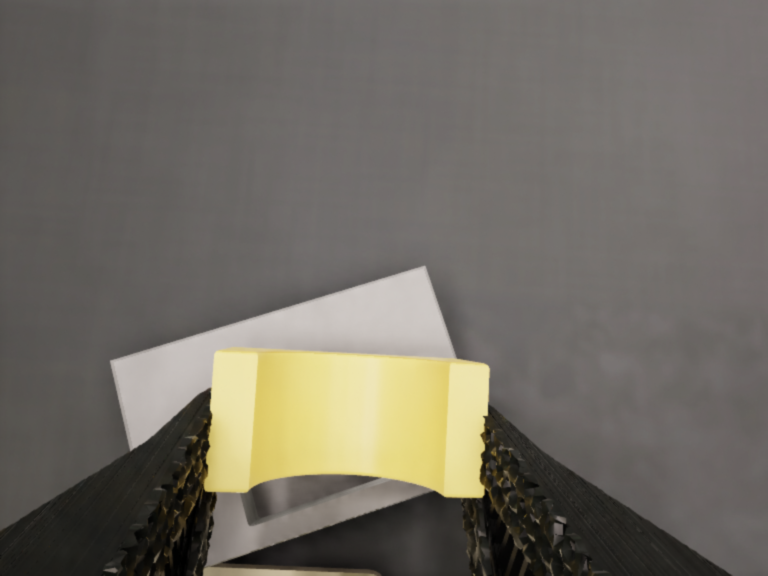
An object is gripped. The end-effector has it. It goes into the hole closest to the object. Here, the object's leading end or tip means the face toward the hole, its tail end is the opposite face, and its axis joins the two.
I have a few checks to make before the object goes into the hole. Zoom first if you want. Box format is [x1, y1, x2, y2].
[80, 106, 550, 576]
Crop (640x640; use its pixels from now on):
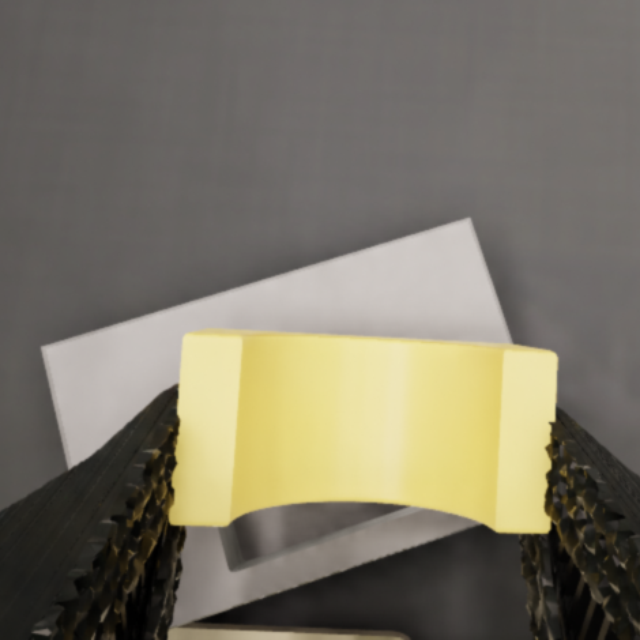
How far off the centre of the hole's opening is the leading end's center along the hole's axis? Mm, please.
Unclear from nearly end-on: probably 15 to 35 mm. A side view would settle it.
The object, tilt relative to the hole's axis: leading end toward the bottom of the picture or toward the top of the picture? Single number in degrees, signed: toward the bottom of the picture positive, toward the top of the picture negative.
-8
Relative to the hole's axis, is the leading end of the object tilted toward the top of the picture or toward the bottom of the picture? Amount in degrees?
8 degrees up
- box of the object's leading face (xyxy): [191, 327, 514, 496]
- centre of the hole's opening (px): (347, 458)
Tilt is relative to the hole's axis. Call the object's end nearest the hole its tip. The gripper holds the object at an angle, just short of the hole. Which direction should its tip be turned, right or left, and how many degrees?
Right, 6 degrees
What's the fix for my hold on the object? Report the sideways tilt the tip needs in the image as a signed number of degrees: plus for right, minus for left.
6°
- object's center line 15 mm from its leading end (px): (364, 424)
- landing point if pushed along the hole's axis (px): (361, 416)
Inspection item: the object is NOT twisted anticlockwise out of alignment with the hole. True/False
True
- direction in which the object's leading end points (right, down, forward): [-0.13, 0.07, 0.99]
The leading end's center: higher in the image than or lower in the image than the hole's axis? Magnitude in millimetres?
8.6 mm higher
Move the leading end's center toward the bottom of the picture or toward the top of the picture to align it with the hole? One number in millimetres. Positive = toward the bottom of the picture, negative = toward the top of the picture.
8.6
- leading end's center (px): (357, 413)
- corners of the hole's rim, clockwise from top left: (193, 433), (458, 349), (502, 483), (229, 573)
